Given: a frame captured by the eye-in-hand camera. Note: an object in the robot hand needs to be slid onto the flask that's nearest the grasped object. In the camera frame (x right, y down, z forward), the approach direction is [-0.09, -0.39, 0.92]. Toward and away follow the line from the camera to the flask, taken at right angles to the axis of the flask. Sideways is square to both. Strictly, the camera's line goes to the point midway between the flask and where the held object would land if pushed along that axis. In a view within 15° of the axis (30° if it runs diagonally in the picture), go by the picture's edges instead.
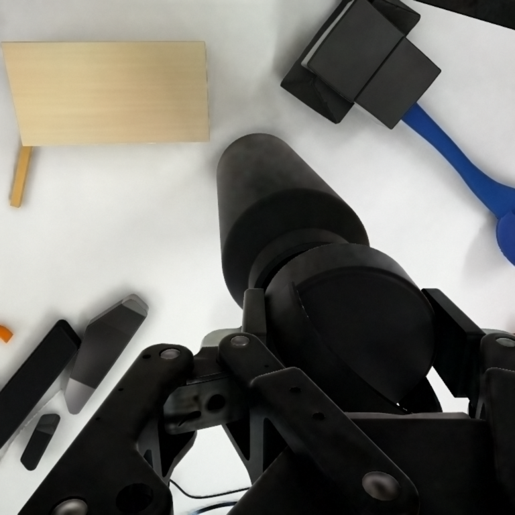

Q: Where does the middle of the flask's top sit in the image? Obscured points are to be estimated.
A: (313, 300)

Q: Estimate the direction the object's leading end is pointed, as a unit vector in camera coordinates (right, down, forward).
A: [-0.02, -0.37, 0.93]

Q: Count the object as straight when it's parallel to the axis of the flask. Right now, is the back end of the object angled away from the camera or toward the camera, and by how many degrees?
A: Toward the camera, 3 degrees

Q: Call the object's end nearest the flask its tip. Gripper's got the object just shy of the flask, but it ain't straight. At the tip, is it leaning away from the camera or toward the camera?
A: Away

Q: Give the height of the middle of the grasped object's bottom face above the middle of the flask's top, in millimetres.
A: 16.3

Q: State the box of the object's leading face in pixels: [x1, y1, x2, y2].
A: [260, 242, 416, 379]

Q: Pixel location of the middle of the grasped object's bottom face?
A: (337, 315)

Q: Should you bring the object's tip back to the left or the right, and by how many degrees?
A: The left, 4°

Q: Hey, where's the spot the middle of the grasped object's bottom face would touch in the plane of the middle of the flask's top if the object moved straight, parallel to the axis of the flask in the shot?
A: (327, 295)
